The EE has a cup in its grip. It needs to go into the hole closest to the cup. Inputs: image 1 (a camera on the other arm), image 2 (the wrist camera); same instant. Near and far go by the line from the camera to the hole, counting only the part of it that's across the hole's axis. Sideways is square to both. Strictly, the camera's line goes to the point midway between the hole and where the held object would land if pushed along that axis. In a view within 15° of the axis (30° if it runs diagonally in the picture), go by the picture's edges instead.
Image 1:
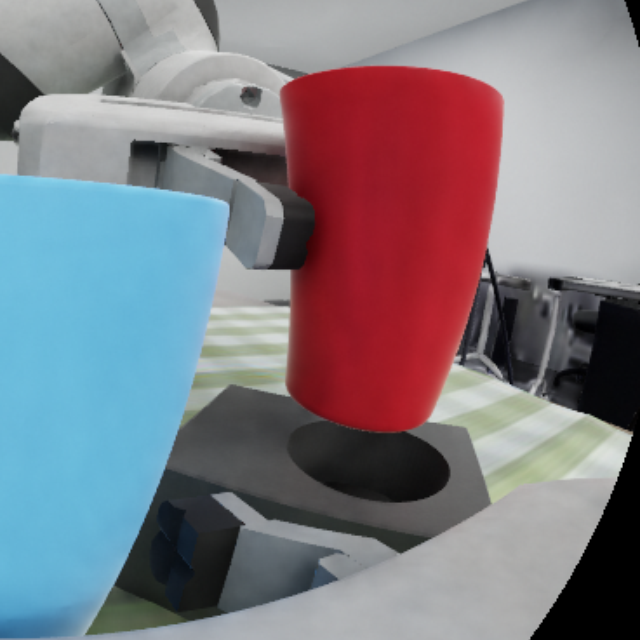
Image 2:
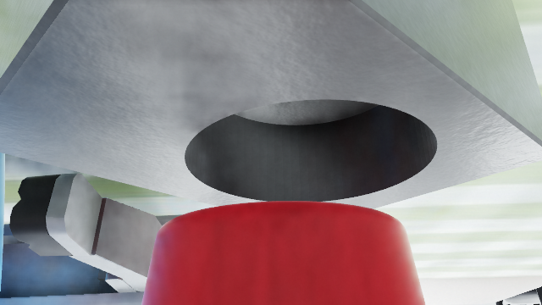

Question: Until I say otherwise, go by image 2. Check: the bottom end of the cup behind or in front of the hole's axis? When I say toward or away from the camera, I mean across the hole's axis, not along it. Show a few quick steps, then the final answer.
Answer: Image 2: leading end at (280,230), hole at (308,163)
Image 1: leading end at (358,398), hole at (369,454)
Let g be the gap along the axis, d the offset away from image 2's camera, and s the offset to the right in image 2
s ≈ -6.5 mm
In image 2 it looks 12.8 mm out along the axis: 0.92 g + 0.39 d + 0.01 s = 12.8
In image 1 it looks -8.4 mm across the axis (right is positive): 0.78 d + 0.62 s = -8.4
Solving: g = 16.4 mm, d = -5.6 mm
=> In front
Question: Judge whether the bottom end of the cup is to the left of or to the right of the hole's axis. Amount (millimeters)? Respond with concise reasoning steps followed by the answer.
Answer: Leading end at (280,230), hole at (308,163)
Gap along the axis ≈ 16.4 mm
Pushed straight in, it lands at (278,154)
Its miss has a component of 29.9 px to the left
Scale that way ≈ 4.63 px/mm
Offset = 29.9 / 4.63 = 6.5 mm
=> 6.5 mm left
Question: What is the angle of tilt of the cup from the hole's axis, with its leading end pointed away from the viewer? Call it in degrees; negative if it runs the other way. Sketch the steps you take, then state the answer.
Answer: If it were straight, the cup would be seen about 75° from end-on
It's seen about 78° from end-on
Its tail end leans 78 - 75 = 3° away from the viewer, so its leading end points toward the viewer
=> -3
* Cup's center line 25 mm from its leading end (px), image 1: (377,311)
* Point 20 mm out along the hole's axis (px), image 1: (387,389)
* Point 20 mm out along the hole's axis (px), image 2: (314,253)
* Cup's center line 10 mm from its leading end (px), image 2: (281,283)
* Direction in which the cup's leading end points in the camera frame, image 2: [-0.02, -0.93, 0.37]
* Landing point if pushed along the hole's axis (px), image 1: (343,450)
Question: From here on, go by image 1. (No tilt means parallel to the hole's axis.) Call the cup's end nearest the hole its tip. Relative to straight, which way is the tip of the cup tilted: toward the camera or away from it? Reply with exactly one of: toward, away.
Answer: away
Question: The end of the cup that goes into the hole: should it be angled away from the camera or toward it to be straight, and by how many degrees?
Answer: Toward the camera, 2°
